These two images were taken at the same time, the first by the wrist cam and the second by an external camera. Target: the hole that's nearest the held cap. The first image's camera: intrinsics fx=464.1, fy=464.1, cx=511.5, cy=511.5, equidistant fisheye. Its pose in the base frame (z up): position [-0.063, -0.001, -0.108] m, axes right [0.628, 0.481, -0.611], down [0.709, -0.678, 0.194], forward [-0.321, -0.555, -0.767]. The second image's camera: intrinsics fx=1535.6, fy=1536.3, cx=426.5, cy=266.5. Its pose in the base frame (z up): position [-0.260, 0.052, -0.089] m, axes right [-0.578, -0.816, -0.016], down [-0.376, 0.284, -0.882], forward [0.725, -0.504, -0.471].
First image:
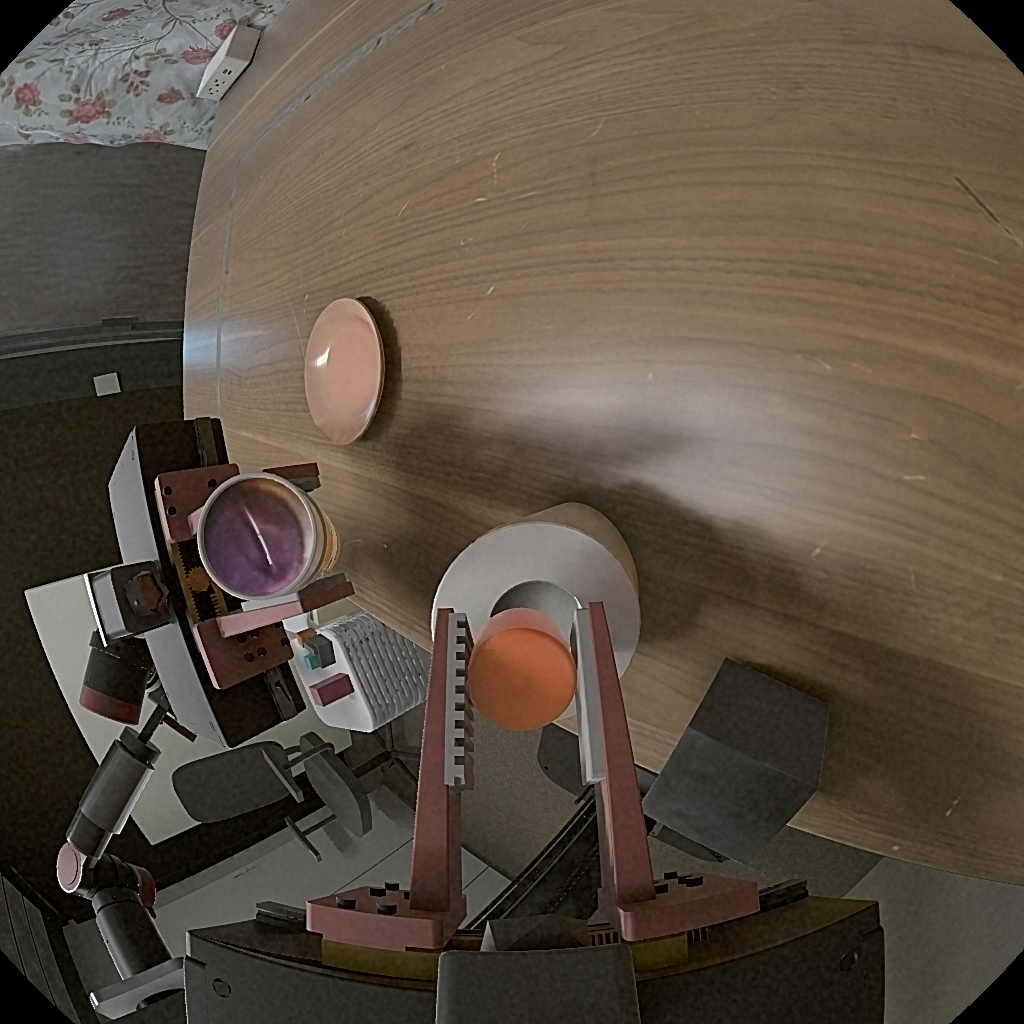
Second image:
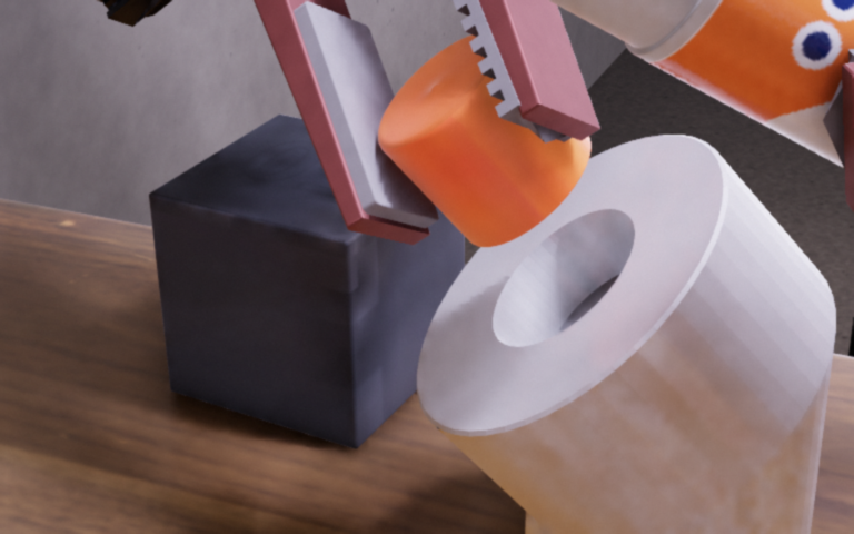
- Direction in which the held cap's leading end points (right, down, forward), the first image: [0.01, 0.01, 1.00]
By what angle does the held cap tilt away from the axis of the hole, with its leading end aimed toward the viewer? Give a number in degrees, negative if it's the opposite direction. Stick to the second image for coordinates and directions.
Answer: -1.5
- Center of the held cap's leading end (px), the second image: (527, 186)
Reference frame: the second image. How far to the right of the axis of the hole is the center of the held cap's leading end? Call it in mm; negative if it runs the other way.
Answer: 6
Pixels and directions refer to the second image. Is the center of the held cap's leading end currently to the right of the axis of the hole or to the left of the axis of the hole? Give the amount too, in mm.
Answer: Right, 6 mm
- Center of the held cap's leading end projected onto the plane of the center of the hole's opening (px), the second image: (588, 251)
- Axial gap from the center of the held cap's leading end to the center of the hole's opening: 17 mm
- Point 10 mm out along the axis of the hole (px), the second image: (526, 239)
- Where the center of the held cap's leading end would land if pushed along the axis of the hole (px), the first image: (519, 637)
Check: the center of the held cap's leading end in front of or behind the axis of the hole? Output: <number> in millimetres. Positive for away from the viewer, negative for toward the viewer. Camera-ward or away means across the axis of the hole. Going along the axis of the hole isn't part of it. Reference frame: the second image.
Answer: 0
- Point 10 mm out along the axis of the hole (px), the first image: (539, 636)
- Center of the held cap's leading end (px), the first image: (521, 653)
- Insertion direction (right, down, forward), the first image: [0.00, -0.01, 1.00]
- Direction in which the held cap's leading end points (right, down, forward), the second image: [0.65, 0.64, 0.42]
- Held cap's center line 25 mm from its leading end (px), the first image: (522, 683)
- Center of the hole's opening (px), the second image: (562, 276)
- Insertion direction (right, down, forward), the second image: [0.65, 0.64, 0.40]
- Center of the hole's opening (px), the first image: (537, 628)
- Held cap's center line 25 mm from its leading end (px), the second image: (433, 87)
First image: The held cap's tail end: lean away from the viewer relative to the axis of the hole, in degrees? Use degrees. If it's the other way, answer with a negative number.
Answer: -1.4
